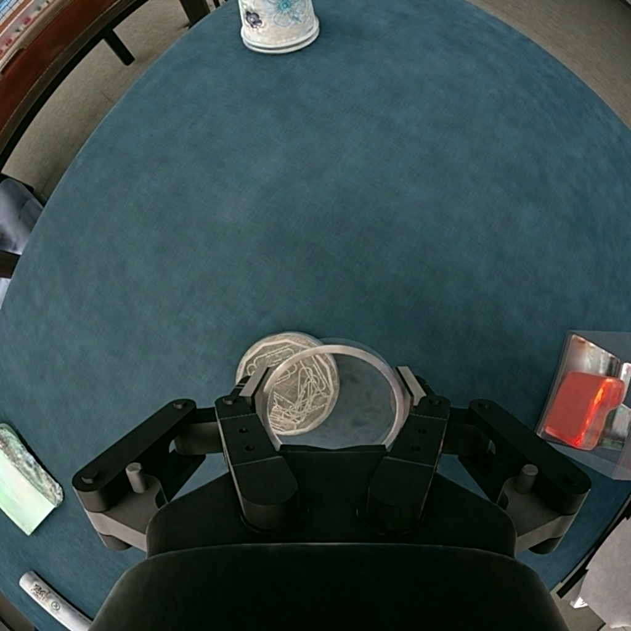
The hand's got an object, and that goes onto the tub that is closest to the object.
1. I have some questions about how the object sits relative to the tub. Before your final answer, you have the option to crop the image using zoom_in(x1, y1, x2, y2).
zoom_in(190, 240, 500, 550)
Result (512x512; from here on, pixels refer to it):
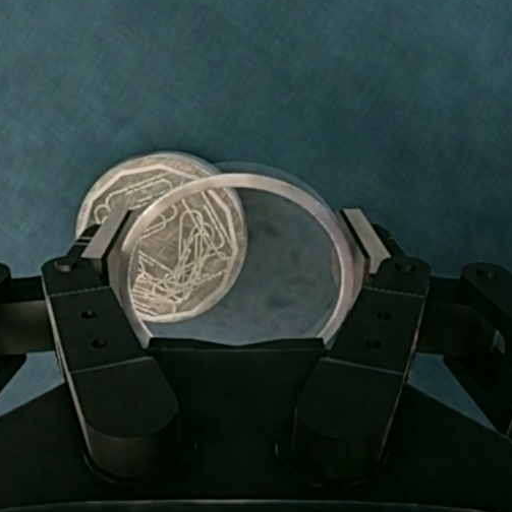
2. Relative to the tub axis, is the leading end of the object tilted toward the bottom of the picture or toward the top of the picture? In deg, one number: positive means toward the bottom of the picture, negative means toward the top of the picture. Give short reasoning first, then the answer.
Leading end at (235, 267)
10 mm back along its center line: (235, 285)
If it were straight, that would be at (236, 277)
The difference has a component of 7.8 px toward the bottom of the picture
At about 3.67 px/mm, that's 7.8 / 3.67 = 2.1 mm
Its tail end leans asin(2.1 / 10) = 12° that way, so its leading end points toward the top of the picture
=> -12
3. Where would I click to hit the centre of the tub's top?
(156, 244)
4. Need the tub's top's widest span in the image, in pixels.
162 px
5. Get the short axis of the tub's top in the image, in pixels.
152 px
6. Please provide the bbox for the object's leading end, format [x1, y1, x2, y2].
[126, 162, 345, 355]
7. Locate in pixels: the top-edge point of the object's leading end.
(236, 161)
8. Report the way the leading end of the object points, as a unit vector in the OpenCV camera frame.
[0.05, -0.19, 0.98]
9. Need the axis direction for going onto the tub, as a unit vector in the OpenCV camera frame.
[0.05, 0.02, 1.00]
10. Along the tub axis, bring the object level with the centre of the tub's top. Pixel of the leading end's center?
(235, 245)
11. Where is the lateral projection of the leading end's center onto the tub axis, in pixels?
(140, 266)
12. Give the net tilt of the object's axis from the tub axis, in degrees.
12°
